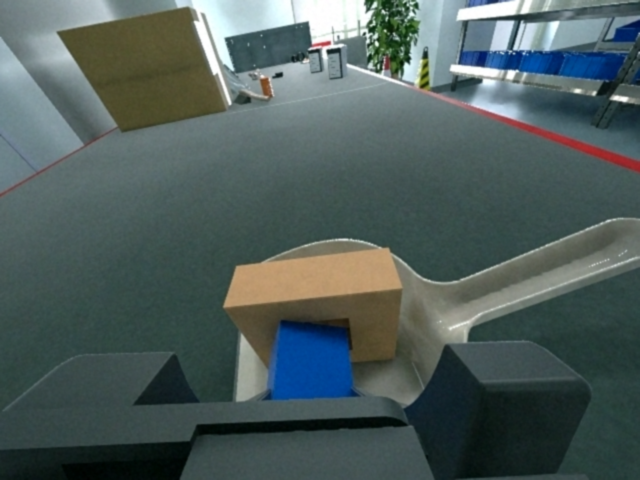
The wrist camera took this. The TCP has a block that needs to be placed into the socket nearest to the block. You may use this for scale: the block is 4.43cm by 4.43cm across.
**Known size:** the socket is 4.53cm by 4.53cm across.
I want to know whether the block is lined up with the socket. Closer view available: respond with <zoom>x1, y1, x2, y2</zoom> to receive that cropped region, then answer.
<zoom>250, 300, 410, 460</zoom>
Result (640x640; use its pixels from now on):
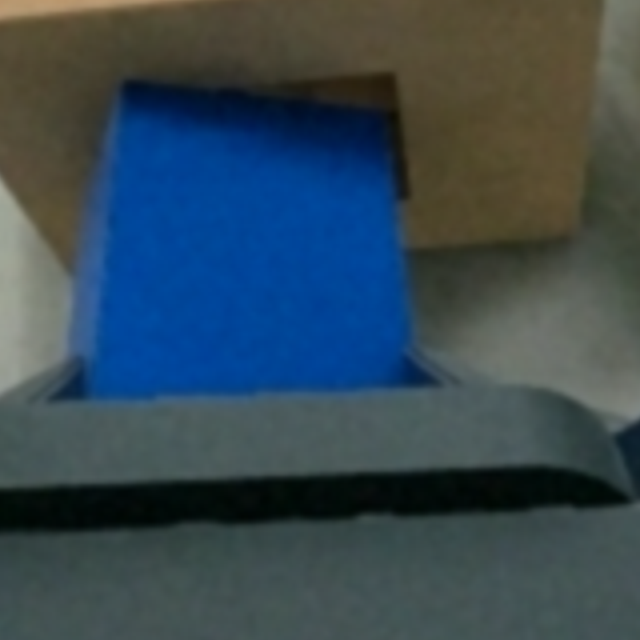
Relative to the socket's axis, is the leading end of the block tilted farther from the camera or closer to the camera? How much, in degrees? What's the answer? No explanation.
0.3° farther
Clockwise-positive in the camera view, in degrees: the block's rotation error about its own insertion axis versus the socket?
23.9°
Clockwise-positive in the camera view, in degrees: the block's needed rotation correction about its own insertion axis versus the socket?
-23.9°
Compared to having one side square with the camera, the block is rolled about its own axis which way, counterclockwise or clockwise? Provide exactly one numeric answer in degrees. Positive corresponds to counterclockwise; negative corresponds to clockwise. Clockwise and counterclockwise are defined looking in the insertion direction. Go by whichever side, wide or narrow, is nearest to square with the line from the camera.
-13.1
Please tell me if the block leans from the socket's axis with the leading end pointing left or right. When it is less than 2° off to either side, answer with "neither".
neither
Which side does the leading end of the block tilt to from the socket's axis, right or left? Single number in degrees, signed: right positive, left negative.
-0.6
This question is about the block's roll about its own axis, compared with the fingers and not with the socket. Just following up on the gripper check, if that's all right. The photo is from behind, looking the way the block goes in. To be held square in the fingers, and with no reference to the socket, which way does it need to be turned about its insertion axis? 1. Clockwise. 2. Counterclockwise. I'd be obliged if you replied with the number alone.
2
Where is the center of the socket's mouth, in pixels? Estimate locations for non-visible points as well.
(276, 152)
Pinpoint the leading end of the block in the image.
(226, 159)
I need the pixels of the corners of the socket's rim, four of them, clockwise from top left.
(119, 98), (394, 71), (411, 199), (178, 219)
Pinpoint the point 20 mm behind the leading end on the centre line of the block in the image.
(225, 278)
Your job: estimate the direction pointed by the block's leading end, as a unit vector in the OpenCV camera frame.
[-0.03, -0.65, 0.76]
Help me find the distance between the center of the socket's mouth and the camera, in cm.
18.6 cm
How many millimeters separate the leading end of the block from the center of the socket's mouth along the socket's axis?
1 mm
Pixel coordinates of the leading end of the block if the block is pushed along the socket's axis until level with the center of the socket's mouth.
(226, 155)
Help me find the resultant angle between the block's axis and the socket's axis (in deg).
0.7
